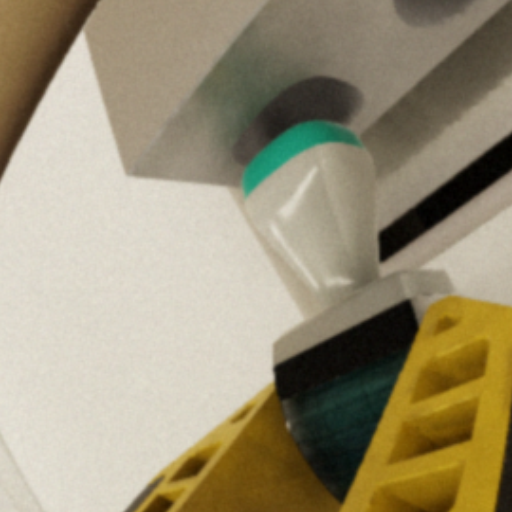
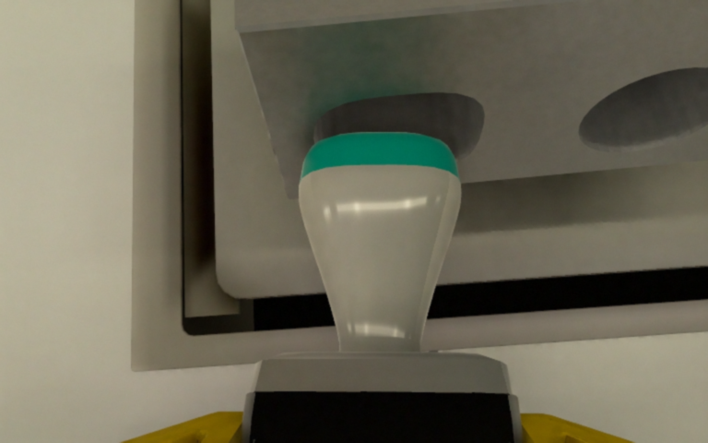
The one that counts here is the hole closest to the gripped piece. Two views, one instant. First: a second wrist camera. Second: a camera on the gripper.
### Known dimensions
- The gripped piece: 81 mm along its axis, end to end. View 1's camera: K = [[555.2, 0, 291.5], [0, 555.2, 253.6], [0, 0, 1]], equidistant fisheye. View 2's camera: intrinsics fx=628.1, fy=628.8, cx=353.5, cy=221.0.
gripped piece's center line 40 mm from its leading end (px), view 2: [380, 380]
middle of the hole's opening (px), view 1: [299, 127]
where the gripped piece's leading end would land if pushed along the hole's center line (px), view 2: [377, 141]
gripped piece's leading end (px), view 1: [294, 147]
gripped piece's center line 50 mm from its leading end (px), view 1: [377, 361]
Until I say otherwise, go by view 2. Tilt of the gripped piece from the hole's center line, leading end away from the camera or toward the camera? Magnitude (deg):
away, 1 degree
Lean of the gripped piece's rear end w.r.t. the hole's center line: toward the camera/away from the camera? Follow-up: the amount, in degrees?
toward, 1 degree
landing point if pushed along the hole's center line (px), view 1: [289, 138]
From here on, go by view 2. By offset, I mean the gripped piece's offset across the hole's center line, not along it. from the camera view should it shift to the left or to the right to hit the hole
to the right
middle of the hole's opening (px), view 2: [398, 138]
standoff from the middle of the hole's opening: 2.6 mm
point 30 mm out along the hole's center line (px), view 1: [359, 241]
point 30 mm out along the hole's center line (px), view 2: [419, 298]
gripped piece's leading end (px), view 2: [379, 153]
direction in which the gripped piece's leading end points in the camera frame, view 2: [0.01, -0.91, 0.42]
